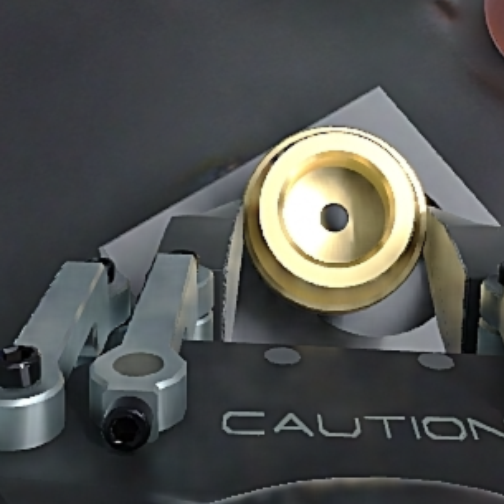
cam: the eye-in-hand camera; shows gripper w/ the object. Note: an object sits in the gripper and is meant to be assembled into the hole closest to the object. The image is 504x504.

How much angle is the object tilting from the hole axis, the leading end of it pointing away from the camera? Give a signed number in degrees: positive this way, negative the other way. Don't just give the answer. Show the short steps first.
Leading end at (331, 225)
20 mm back along its center line: (335, 213)
If it were straight, that would be at (338, 184)
The difference has a component of 26.3 px towards the camera
At about 4.21 px/mm, that's 26.3 / 4.21 = 6.2 mm
Its rear end leans asin(6.2 / 20) = 18° that way, so its leading end points away from the camera
Final answer: 18

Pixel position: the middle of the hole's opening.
(372, 251)

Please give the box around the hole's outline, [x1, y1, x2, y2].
[285, 174, 460, 336]

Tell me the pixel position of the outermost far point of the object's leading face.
(350, 141)

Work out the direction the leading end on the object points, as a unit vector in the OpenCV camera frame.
[0.00, 0.27, 0.96]

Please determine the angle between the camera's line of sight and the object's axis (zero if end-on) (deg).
8

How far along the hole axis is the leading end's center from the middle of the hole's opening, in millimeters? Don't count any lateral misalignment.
9.2 mm

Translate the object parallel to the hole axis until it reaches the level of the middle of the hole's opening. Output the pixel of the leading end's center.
(329, 242)
